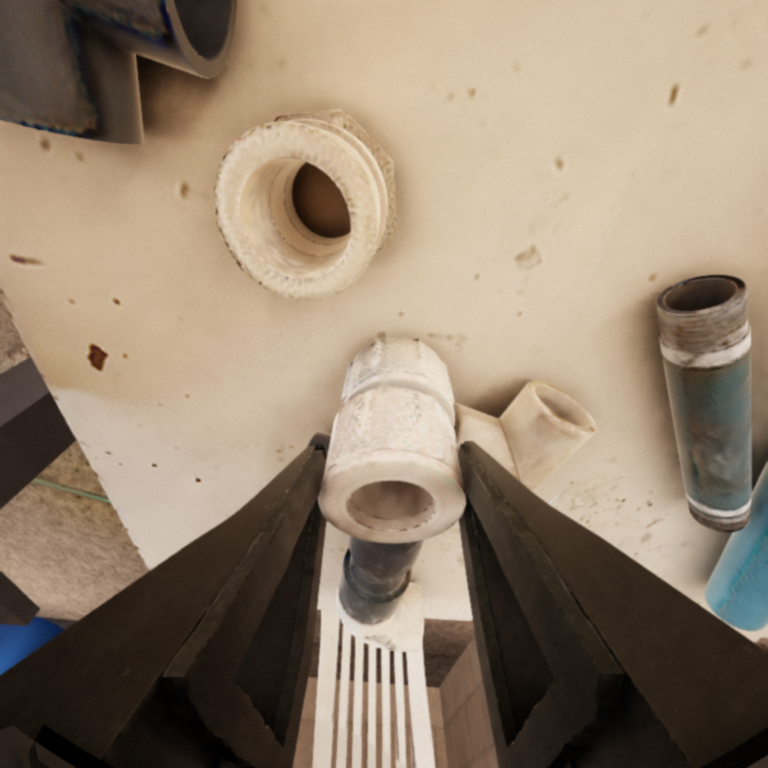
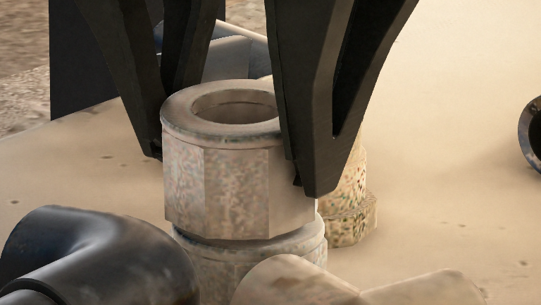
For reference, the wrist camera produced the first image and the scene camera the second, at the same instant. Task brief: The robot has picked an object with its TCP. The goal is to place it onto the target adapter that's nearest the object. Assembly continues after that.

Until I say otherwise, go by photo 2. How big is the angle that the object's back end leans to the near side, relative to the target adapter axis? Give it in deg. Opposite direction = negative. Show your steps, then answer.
Leading end at [241, 207]
20 mm back along its center line: [239, 132]
If it were straight, that would be at [242, 131]
The difference has a component of 1.4 px to the near side
At about 1.38 px/mm, that's 1.4 / 1.38 = 1.0 mm
Its back end leans asin(1.0 / 20) = 3° that way, so its leading end points to the far side
So: 3

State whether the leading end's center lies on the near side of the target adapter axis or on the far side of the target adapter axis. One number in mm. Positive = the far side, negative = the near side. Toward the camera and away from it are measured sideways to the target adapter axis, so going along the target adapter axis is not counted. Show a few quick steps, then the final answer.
Photo 2: leading end at [241, 207], target adapter at [248, 220]
Photo 1: leading end at [391, 432], target adapter at [397, 425]
Let g be the gap along the axis, d the offset away from photo 2's camera, and s the offset to the right in photo 2
s ≈ -1.7 mm
In photo 2 it looks 3.0 mm out along the axis: 0.93 g + 0.37 d = 3.0
In photo 1 it looks 2.3 mm out along the axis: 0.66 g - 0.65 d - 0.38 s = 2.3
Solving: g = 3.0 mm, d = 0.5 mm
So: 0.5

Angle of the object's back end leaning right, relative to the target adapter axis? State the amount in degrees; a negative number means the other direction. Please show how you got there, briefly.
Leading end at [241, 207]
20 mm back along its center line: [239, 132]
If it were straight, that would be at [242, 131]
The difference has a component of 2.4 px left
At about 4.12 px/mm, that's 2.4 / 4.12 = 0.6 mm
Its back end leans asin(0.6 / 20) = 2° that way, so its leading end points right
So: -2
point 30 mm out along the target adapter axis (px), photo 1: [398, 503]
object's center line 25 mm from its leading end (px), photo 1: [391, 501]
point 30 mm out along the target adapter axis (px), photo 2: [249, 104]
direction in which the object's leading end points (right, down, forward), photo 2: [0.01, 0.92, 0.39]
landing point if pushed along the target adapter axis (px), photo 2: [241, 219]
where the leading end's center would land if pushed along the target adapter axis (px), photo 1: [391, 426]
